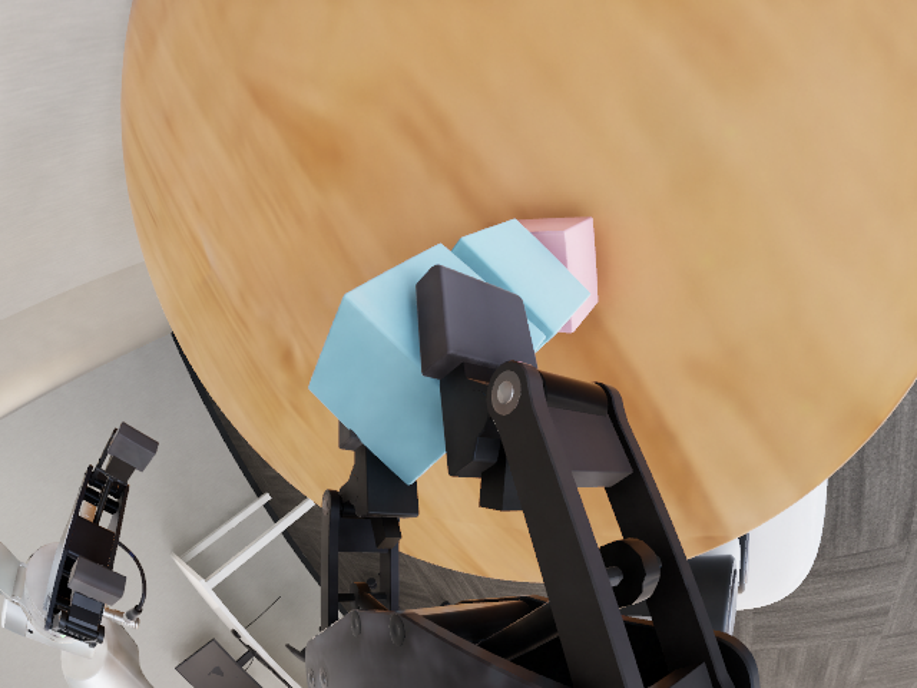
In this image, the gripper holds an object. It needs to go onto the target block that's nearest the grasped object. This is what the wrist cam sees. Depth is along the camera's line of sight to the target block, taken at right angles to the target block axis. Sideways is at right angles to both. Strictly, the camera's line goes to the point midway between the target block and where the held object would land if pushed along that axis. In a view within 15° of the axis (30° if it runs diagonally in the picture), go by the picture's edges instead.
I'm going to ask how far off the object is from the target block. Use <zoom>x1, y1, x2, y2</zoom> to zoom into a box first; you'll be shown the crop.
<zoom>330, 120, 600, 390</zoom>
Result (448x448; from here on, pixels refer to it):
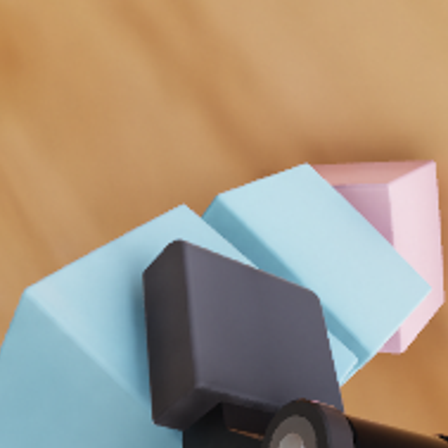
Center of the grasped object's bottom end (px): (216, 350)
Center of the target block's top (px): (234, 340)
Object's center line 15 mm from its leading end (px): (156, 403)
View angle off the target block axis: 37°
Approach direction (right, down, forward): [0.52, -0.38, 0.76]
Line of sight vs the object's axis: 41°
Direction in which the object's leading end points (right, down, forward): [0.50, -0.45, 0.74]
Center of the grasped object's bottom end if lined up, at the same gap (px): (217, 352)
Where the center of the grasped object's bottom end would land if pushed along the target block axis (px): (232, 338)
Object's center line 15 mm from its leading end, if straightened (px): (153, 394)

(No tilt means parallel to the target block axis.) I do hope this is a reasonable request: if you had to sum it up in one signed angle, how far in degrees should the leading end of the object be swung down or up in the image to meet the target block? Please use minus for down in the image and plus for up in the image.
-4°

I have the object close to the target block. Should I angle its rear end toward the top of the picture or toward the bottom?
Top

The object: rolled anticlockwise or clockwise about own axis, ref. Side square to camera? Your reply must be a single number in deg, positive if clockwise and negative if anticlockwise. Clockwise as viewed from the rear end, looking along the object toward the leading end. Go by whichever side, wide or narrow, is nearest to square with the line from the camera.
-9

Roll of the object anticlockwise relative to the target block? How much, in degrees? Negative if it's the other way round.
2
